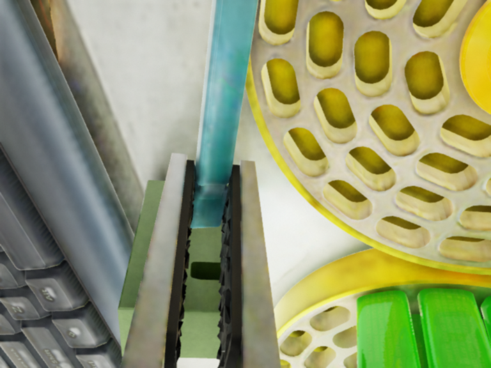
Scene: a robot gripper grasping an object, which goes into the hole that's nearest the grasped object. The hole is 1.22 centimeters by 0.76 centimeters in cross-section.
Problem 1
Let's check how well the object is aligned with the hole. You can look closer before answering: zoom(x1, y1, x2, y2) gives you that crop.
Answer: zoom(70, 70, 320, 320)
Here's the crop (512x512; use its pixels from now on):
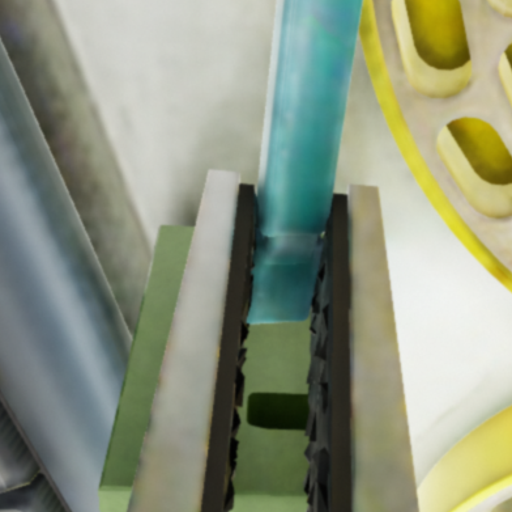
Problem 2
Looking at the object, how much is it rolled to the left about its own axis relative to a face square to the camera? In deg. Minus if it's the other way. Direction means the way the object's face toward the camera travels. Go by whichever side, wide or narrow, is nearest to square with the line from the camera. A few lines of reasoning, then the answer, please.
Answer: Across its leading end, its midline runs from [239, 315] to [305, 313]
Square to the camera, that would run from [239, 310] to [306, 318]
So it's rolled about 15° to the right
Final answer: -15
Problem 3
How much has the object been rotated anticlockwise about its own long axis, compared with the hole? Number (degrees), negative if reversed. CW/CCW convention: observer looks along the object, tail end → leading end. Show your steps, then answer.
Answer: Across its leading end, its midline runs from [239, 315] to [305, 313]
Matched to the hole, that would run from [239, 311] to [306, 317]
So it's rolled about 12° anticlockwise
Final answer: 12
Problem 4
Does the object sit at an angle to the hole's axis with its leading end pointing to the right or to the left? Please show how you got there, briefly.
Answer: Leading end at [273, 314]
30 mm back along its center line: [298, 128]
If it were straight, that would be at [283, 127]
The difference has a component of 15.0 px to the right
At about 8.08 px/mm, that's 15.0 / 8.08 = 1.9 mm
Its tail end leans asin(1.9 / 30) = 4° that way, so its leading end points to the left
Final answer: left
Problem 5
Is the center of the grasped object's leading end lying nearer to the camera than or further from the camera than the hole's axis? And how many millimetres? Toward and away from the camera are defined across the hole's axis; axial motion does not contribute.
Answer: nearer, 0.1 mm
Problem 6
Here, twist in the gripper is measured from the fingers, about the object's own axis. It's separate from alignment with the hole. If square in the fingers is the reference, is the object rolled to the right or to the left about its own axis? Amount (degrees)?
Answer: right, 13°
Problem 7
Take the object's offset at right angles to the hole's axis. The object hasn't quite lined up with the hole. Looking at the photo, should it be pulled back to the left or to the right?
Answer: It should be pulled back to the right.
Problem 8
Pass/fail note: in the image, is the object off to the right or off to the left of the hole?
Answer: Off to the left
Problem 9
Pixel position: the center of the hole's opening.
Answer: [286, 411]
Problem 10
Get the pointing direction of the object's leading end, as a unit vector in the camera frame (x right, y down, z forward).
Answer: [-0.16, 0.82, 0.55]
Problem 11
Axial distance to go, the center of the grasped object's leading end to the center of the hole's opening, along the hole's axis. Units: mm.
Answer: 19.2 mm
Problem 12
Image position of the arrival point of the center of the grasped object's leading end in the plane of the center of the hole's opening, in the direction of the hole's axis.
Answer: [267, 410]
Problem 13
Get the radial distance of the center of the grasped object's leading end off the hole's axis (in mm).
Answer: 2.9 mm
